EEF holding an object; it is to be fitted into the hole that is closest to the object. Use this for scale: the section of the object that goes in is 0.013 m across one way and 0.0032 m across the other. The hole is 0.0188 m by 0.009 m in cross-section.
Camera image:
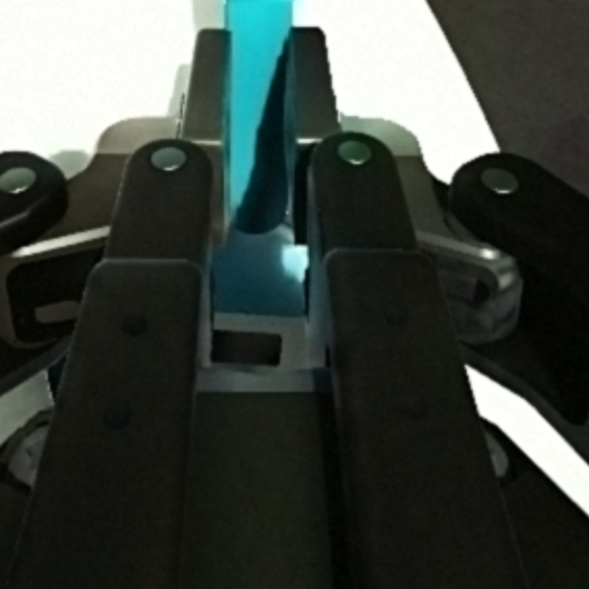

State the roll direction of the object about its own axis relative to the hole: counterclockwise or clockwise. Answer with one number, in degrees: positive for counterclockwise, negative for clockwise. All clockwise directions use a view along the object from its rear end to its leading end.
11
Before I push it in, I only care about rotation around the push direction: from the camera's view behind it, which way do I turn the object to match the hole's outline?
Clockwise
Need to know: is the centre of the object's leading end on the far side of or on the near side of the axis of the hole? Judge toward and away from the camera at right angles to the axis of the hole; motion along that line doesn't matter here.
far side
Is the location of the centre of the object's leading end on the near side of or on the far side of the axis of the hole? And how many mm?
4.6 mm to the far side
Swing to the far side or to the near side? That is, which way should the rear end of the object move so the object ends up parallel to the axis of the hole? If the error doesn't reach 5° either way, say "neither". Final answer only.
neither
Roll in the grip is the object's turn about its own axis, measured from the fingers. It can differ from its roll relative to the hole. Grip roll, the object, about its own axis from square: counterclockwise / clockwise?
counterclockwise
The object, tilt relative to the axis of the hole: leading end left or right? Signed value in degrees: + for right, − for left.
0
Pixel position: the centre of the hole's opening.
[238, 347]
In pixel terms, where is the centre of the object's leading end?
[256, 230]
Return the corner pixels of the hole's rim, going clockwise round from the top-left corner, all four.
[200, 328], [282, 333], [280, 366], [192, 360]
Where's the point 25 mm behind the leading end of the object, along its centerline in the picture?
[257, 130]
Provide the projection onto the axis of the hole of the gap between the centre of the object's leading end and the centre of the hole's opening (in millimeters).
27.1
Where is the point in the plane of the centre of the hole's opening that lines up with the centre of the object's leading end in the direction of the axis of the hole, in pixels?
[256, 330]
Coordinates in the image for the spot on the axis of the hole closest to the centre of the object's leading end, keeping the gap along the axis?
[238, 245]
